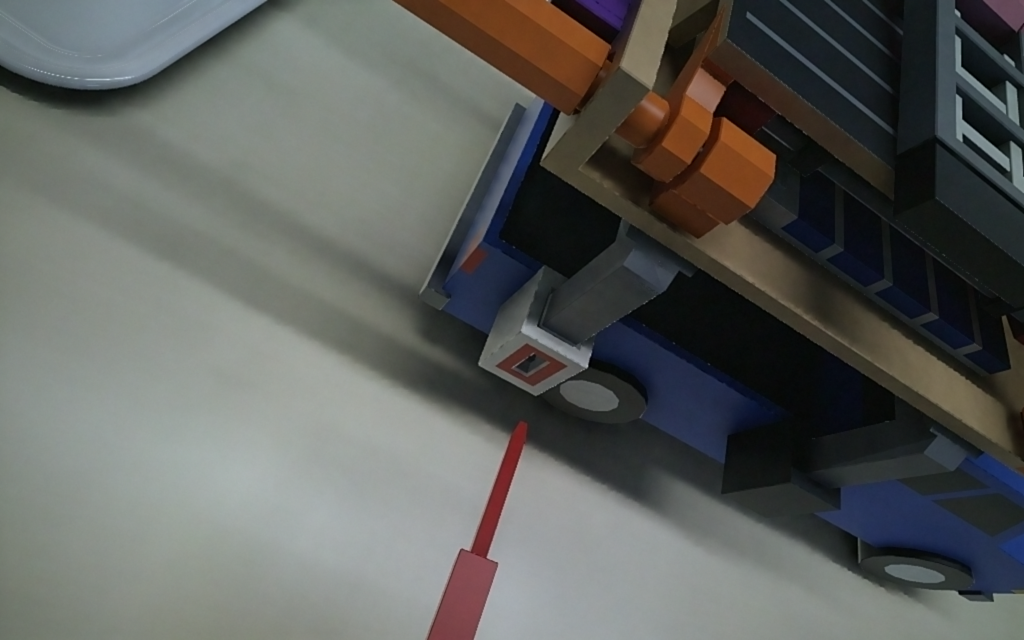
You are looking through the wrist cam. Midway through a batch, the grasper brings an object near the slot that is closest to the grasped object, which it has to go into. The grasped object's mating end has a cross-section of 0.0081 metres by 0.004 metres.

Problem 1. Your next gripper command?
Roll the object 18.0° clockwise, as seen from its rear end. Shift the object 3 mm to the left and 3 mm away from the viewer. Then guide it straight in.

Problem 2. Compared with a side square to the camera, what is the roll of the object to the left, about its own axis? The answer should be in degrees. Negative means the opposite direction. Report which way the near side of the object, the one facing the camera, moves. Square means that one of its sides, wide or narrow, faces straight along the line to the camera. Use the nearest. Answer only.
-2.9
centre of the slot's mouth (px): (530, 365)
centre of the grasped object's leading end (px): (522, 425)
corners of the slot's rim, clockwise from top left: (512, 368), (534, 354), (548, 362), (526, 376)
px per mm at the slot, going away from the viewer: 1.6
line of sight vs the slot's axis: 61.8°
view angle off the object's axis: 68.4°
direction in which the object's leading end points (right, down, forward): [0.32, -0.80, 0.51]
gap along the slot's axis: 20 mm
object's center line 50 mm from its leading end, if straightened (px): (454, 621)
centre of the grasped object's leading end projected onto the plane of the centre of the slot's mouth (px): (542, 365)
